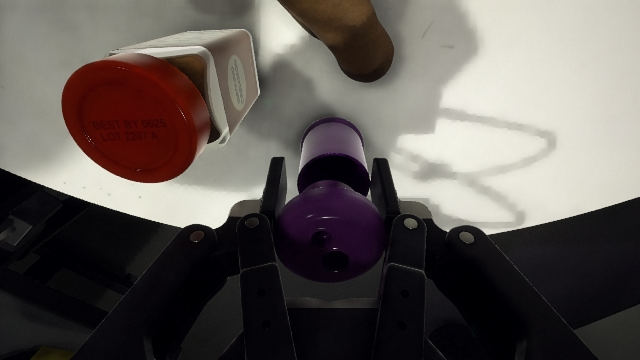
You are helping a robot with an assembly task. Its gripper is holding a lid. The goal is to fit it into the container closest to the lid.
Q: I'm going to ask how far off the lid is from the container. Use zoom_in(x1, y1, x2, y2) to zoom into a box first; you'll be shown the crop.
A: zoom_in(230, 120, 420, 310)
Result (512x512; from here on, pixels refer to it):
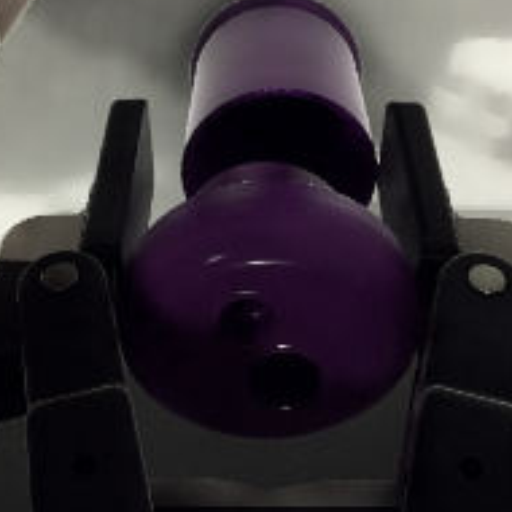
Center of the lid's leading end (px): [264, 231]
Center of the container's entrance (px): [279, 176]
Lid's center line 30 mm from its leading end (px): [269, 356]
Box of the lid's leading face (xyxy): [182, 162, 347, 294]
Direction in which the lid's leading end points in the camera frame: [0.00, -0.53, 0.85]
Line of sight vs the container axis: 33°
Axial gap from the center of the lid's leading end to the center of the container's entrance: 33 mm
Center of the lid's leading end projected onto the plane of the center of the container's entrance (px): [264, 138]
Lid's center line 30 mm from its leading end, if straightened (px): [265, 356]

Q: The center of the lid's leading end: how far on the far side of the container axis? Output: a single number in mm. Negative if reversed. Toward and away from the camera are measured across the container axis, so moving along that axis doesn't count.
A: -10

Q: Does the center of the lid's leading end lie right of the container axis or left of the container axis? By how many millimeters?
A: Left, 3 mm

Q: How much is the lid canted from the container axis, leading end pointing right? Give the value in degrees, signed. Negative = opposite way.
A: -1
